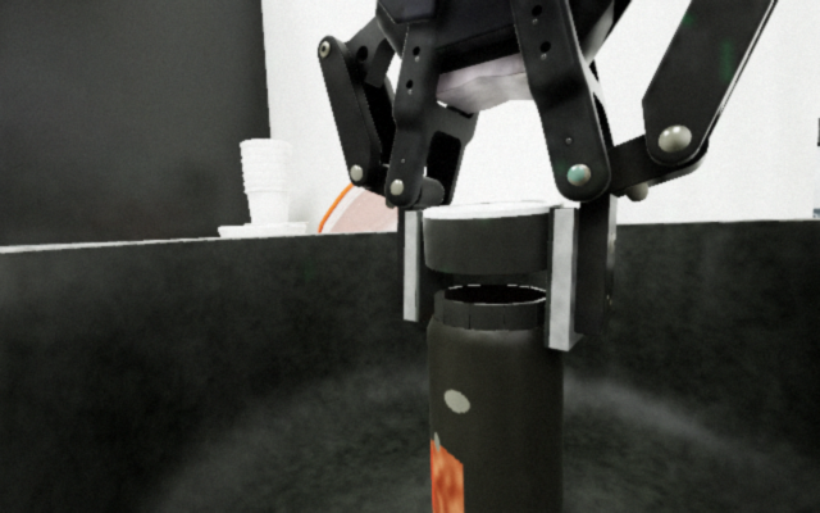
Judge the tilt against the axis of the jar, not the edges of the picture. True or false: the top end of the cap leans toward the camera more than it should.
True
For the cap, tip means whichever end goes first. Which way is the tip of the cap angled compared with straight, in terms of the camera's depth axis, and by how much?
Away from the camera, 6°
